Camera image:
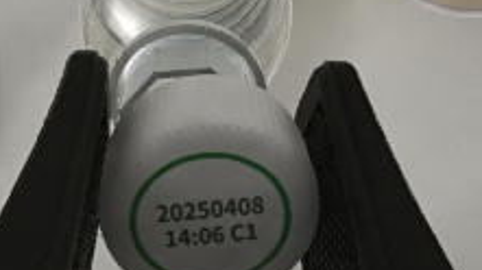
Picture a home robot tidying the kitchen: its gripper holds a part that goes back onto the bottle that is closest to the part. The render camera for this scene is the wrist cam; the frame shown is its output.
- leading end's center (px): (205, 162)
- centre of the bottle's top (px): (187, 132)
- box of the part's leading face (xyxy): [106, 73, 304, 242]
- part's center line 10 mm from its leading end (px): (209, 202)
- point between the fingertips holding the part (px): (209, 86)
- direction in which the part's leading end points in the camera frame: [-0.05, -0.35, 0.93]
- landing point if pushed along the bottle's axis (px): (202, 120)

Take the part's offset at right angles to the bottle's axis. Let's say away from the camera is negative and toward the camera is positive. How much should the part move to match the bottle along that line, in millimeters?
-2.3 mm

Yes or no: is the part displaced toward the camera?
Yes

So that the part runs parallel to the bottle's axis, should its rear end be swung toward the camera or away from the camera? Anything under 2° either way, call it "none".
none
